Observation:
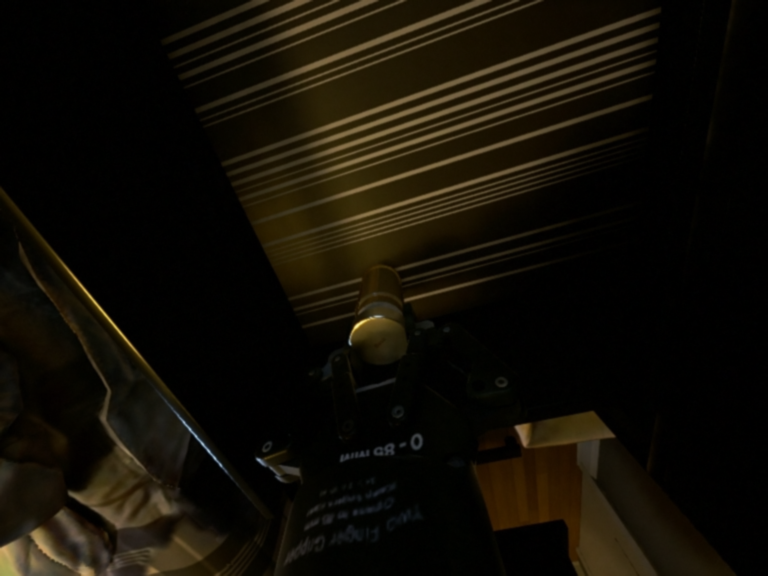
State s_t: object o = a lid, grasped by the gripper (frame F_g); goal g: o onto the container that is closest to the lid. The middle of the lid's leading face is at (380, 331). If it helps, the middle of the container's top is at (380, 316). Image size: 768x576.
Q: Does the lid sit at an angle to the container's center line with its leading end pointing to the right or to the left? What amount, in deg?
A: 0°
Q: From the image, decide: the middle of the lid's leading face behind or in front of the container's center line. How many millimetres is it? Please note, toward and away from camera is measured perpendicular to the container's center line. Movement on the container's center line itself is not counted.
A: in front, 1 mm
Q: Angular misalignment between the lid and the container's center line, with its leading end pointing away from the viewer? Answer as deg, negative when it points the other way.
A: -4
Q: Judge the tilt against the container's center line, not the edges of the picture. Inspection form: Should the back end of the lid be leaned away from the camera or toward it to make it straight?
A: The back end should be leaned 4° toward the camera.
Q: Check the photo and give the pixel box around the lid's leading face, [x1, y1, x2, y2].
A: [350, 306, 409, 353]
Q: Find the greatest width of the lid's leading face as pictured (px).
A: 59 px
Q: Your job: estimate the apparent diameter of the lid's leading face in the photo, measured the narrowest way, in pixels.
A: 47 px
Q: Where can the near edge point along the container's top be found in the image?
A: (381, 293)
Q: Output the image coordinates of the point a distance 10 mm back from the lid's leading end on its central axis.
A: (379, 339)
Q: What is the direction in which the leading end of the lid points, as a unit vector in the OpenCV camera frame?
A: [0.00, -0.47, 0.88]
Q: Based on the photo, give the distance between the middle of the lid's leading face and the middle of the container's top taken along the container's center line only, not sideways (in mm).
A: 23 mm
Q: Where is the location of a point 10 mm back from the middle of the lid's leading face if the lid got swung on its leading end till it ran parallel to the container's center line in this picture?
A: (379, 338)
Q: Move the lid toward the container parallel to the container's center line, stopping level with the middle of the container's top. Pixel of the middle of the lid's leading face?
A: (380, 315)
